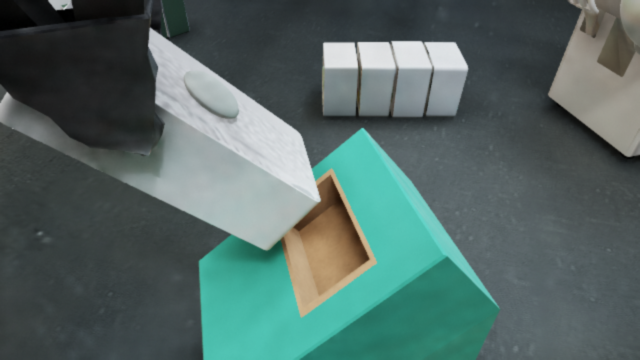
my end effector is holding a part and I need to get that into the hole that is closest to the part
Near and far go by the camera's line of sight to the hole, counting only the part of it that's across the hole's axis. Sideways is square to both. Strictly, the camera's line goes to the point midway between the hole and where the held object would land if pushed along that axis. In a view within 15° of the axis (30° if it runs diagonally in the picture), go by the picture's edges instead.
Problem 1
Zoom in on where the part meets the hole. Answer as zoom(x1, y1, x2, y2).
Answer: zoom(110, 50, 420, 360)
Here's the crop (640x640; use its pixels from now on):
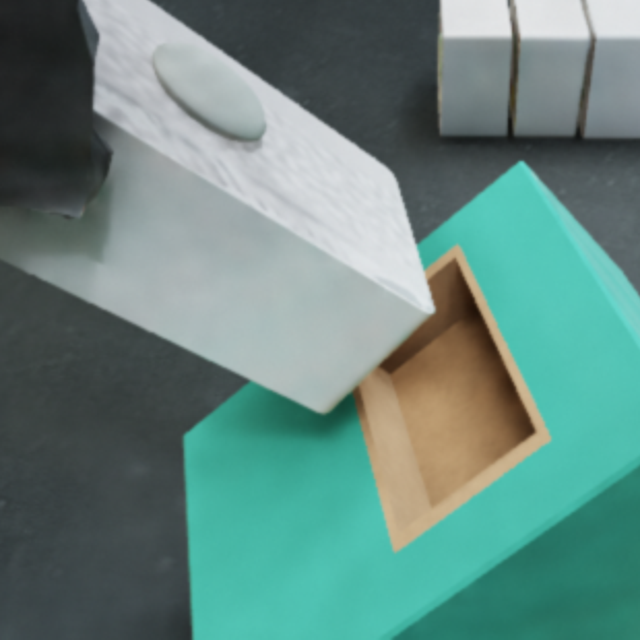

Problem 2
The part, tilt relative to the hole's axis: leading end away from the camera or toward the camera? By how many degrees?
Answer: toward, 5°

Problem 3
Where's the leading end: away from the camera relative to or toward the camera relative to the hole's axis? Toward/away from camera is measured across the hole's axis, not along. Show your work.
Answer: Leading end at (365, 287), hole at (429, 382)
Gap along the axis ≈ 8.6 mm
Pushed straight in, it lands at (402, 316)
Its miss has a component of 61.6 px away from the camera
Scale that way ≈ 4.32 px/mm
Offset = 61.6 / 4.32 = 14.3 mm
Answer: away

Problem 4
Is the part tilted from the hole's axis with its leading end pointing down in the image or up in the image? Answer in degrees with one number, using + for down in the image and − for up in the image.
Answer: -7

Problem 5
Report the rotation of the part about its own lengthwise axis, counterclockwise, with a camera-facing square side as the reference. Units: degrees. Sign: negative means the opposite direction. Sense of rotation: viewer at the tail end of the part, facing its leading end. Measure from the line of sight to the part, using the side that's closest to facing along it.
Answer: -27
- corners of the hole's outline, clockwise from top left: (347, 343), (455, 257), (536, 432), (398, 533)
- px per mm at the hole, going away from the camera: 4.7
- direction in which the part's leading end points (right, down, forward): [0.71, 0.46, 0.52]
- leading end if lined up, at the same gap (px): (390, 352)
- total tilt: 9°
